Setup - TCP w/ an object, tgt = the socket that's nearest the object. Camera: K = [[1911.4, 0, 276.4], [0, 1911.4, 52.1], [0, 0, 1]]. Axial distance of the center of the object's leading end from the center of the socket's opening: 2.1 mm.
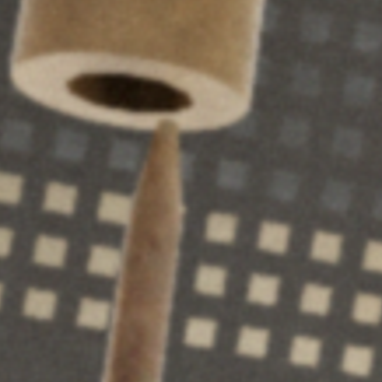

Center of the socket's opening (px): (129, 93)
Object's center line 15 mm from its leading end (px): (141, 304)
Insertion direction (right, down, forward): [0.12, -0.94, 0.33]
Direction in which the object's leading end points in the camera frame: [0.11, -0.89, 0.44]
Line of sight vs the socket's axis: 73°
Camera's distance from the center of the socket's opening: 15.1 cm
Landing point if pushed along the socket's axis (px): (172, 97)
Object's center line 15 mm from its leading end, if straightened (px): (140, 311)
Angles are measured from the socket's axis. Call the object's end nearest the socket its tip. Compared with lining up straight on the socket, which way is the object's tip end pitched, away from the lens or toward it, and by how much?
Away from the lens, 7°
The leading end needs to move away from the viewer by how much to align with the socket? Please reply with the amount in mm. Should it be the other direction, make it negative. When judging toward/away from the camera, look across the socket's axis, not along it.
0.8
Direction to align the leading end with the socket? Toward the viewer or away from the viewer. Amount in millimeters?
Away, 0.8 mm
